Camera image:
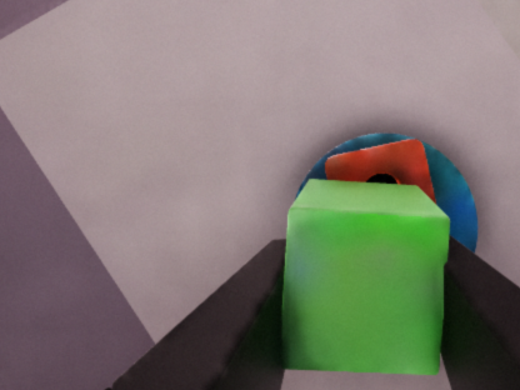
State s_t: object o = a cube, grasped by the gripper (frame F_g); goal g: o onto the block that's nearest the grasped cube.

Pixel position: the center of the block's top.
(390, 233)
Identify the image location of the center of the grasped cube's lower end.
(360, 236)
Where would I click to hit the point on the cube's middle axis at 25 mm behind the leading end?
(364, 287)
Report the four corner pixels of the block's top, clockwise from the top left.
(321, 157), (422, 136), (460, 308), (357, 333)
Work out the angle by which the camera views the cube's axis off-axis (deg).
20°
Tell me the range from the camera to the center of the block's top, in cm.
8.9 cm
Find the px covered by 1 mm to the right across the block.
4.0
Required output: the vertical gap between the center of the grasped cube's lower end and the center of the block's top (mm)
1 mm
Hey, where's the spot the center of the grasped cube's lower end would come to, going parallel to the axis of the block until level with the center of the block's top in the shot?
(360, 234)
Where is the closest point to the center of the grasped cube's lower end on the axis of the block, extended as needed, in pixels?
(391, 234)
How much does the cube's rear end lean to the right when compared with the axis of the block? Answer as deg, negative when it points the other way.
-1
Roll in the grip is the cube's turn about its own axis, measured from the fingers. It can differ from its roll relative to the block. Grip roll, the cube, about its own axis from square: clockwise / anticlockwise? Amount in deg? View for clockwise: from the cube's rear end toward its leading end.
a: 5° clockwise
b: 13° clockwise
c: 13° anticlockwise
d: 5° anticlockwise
a
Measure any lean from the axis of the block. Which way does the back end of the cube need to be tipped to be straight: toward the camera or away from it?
The back end needs to be tipped toward the camera.
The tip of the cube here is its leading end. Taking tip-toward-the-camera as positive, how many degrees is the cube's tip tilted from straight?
4 degrees
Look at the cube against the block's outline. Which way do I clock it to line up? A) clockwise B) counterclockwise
B
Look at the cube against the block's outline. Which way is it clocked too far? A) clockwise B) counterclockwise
A
